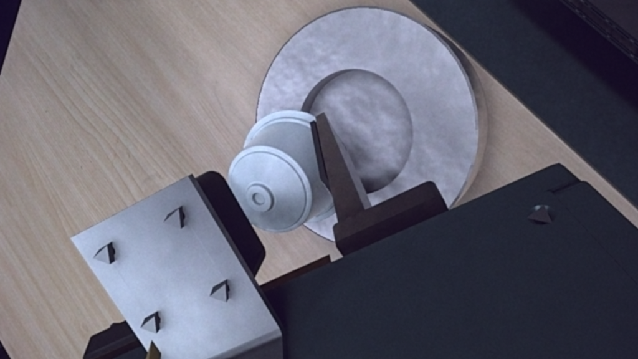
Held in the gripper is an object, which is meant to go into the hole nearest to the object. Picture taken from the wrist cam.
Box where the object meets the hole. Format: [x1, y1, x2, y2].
[170, 0, 510, 340]
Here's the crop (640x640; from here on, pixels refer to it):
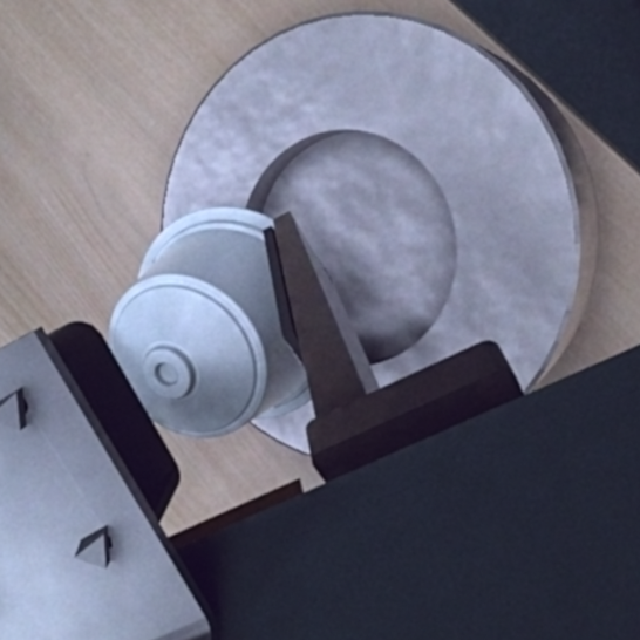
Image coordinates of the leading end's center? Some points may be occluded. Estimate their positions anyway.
(237, 315)
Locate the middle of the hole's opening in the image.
(340, 251)
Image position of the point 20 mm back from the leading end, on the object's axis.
(201, 345)
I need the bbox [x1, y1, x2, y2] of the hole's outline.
[239, 129, 456, 366]
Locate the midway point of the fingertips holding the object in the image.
(198, 314)
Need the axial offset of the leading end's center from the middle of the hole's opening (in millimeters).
20.4
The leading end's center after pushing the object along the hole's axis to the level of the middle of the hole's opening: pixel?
(278, 304)
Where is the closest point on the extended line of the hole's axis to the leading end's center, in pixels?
(303, 258)
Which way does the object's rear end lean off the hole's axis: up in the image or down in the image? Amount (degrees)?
11.9° down
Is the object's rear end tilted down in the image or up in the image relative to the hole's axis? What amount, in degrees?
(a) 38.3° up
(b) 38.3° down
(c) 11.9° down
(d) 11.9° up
c
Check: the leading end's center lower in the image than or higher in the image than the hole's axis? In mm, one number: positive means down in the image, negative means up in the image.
9.4
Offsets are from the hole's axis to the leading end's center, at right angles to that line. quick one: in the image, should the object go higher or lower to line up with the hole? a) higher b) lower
a
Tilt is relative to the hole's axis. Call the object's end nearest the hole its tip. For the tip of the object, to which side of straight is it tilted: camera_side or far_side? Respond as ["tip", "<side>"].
["tip", "far_side"]
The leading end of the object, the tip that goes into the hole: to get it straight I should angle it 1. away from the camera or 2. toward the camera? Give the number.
2
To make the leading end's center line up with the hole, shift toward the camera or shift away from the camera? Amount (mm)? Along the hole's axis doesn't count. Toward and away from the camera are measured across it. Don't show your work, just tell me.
21.2 mm toward
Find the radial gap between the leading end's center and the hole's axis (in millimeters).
23.2
